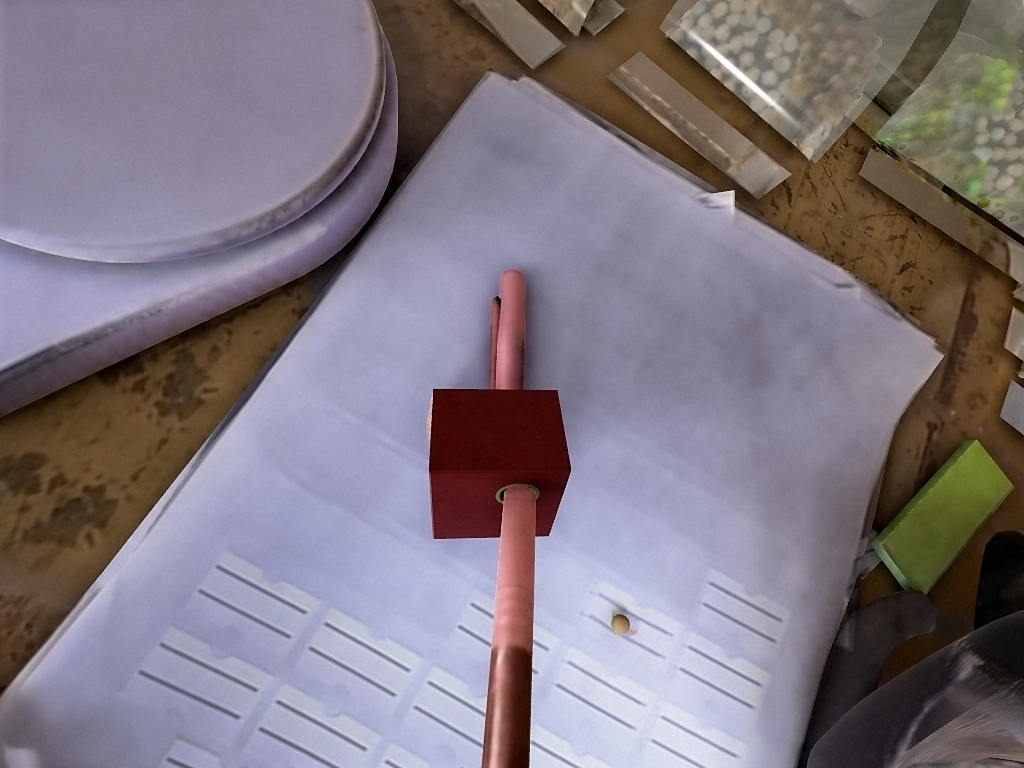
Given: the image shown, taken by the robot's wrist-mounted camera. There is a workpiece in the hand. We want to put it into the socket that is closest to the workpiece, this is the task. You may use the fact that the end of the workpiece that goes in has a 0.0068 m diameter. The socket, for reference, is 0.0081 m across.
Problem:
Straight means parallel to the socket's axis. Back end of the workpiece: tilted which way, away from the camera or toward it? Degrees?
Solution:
Toward the camera, 3°

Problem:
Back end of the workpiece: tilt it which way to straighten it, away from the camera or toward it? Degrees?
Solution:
Away from the camera, 3°

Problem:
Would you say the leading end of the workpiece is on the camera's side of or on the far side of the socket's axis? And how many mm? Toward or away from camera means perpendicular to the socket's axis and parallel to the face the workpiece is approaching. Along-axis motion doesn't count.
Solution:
Camera's side, 4.4 mm

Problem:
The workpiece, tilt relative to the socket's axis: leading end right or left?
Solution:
Right

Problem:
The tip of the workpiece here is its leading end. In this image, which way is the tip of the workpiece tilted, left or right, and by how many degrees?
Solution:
Right, 7 degrees

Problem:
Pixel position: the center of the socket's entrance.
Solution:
(517, 495)

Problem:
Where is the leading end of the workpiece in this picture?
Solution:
(520, 490)

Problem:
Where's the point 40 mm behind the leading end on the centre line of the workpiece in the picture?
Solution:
(507, 714)

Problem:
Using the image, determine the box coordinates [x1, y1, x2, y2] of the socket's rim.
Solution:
[499, 485, 535, 504]

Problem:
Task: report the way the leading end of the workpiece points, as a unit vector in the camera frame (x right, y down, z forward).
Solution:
[0.06, -0.71, 0.71]

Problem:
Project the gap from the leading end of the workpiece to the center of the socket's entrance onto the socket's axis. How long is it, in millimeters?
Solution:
1.3 mm

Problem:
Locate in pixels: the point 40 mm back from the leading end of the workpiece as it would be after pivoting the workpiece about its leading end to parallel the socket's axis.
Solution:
(540, 716)

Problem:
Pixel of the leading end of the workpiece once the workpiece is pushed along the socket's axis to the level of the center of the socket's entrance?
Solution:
(519, 484)
